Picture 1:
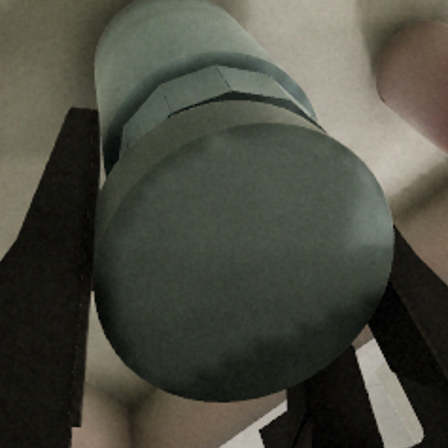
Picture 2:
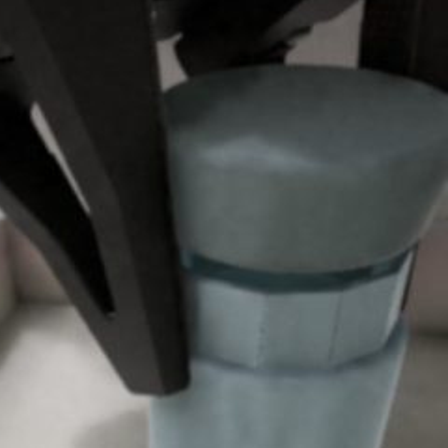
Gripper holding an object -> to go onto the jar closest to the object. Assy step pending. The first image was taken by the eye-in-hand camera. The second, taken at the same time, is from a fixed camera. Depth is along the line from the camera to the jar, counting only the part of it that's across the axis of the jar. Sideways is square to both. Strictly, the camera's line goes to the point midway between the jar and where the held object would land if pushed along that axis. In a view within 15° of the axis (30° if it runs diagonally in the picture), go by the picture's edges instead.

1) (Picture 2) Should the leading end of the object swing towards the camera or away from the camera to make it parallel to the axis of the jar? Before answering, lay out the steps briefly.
If it were straight, the object would be seen about 69° from end-on
It's seen about 63° from end-on
Its tail end leans 69 - 63 = 6° towards the camera, so its leading end points away from the camera
Answer: Towards

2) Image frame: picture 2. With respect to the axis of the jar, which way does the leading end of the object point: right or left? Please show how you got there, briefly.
Leading end at (271, 204)
10 mm back along its center line: (285, 144)
If it were straight, that would be at (278, 142)
The difference has a component of 7.5 px right
At about 7.34 px/mm, that's 7.5 / 7.34 = 1.0 mm
Its tail end leans asin(1.0 / 10) = 6° that way, so its leading end points left
Answer: Left

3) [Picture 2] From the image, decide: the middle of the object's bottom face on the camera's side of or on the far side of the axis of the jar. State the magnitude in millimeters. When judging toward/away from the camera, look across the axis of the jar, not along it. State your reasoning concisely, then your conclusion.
Picture 2: leading end at (271, 204), jar at (276, 241)
Picture 1: leading end at (231, 229), jar at (236, 196)
Let g be the gap along the axis, d the offset away from picture 2's camera, and s the offset to the right in picture 2
s ≈ -1.3 mm
In picture 2 it looks 5.8 mm out along the axis: 0.91 g + 0.41 d = 5.8
In picture 1 it looks -3.1 mm across the axis (right is positive): -0.98 d - 0.21 s = -3.1
Solving: g = 4.8 mm, d = 3.4 mm
Answer: 3.4 mm to the far side
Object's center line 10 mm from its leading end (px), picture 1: (248, 258)
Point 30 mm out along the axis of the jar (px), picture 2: (300, 36)
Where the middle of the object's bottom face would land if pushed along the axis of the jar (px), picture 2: (268, 232)
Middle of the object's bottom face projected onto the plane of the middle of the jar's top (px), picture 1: (224, 214)

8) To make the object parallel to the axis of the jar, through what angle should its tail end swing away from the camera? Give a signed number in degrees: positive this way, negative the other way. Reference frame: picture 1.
7

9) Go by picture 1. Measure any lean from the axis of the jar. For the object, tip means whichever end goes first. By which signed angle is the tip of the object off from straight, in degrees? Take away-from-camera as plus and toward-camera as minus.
+7°
